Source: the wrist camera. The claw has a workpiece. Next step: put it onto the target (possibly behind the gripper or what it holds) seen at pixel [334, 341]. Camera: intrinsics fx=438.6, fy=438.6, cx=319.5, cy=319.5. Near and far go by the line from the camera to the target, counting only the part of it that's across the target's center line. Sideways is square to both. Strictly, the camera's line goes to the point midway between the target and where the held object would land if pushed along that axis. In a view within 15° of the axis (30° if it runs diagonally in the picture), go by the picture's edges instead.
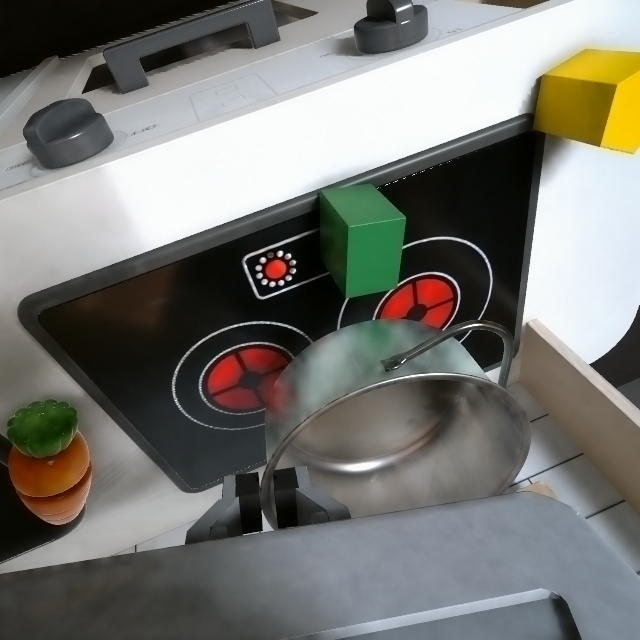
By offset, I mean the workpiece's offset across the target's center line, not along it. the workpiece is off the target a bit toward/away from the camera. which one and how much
toward, 1.7 mm

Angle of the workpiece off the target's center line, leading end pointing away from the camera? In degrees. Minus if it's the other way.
7

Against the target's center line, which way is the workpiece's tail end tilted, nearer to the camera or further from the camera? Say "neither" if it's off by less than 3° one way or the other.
nearer

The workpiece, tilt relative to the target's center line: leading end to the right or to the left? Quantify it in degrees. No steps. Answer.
5° right

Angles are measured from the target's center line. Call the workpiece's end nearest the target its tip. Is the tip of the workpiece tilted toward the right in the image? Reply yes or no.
yes
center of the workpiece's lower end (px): (367, 396)
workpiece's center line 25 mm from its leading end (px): (381, 432)
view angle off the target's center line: 46°
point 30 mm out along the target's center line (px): (351, 375)
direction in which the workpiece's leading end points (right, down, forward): [-0.18, -0.55, 0.81]
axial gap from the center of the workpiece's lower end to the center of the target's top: 49.3 mm
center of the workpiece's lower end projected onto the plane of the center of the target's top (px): (337, 338)
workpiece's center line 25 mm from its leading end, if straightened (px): (387, 434)
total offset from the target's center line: 3.0 mm
